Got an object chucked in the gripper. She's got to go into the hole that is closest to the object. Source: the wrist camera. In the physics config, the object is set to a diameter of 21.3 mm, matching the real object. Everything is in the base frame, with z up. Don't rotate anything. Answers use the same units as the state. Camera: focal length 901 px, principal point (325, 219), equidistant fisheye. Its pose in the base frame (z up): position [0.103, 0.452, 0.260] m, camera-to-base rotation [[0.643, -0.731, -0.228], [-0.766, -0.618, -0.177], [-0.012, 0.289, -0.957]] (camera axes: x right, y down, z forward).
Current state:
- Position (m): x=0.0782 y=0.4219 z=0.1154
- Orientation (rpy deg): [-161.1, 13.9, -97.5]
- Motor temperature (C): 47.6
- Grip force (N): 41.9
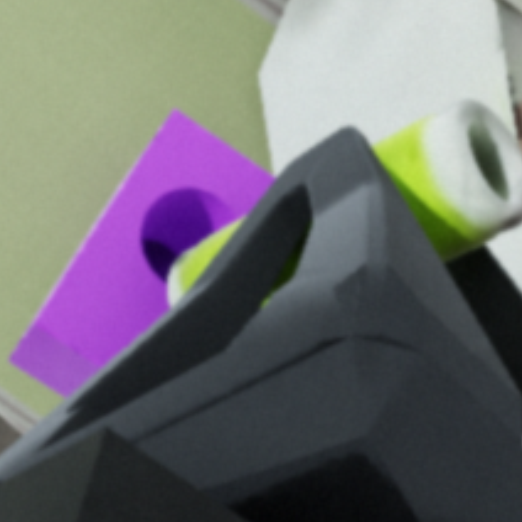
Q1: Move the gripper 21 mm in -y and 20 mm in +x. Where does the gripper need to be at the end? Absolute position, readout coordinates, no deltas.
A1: x=0.0982 y=0.4009 z=0.1154
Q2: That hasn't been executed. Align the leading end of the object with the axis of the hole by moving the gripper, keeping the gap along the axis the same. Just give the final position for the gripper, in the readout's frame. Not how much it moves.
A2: x=0.0876 y=0.4301 z=0.1067
